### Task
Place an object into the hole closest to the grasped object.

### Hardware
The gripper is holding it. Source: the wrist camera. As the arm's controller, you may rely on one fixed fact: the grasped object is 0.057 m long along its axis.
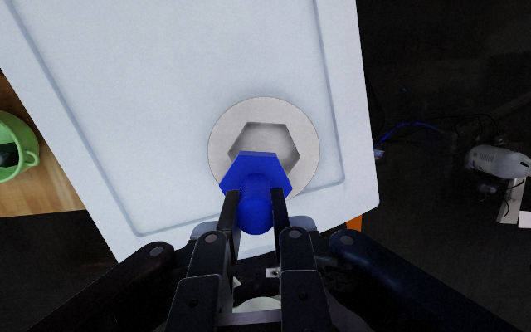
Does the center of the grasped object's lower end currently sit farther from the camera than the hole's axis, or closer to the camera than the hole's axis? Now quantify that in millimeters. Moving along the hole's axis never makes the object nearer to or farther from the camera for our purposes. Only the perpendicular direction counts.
16.2 mm farther

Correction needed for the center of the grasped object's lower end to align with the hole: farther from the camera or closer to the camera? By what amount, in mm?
16.2 mm closer
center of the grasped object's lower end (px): [256, 180]
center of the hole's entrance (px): [264, 155]
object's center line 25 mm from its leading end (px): [256, 194]
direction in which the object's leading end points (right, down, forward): [-0.04, -0.30, 0.95]

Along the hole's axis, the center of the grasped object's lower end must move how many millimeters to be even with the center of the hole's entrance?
Hard to tell at this size: probably 8 to 26 mm. A closer look would settle it.
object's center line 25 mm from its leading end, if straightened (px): [256, 194]
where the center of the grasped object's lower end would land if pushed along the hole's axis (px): [256, 175]
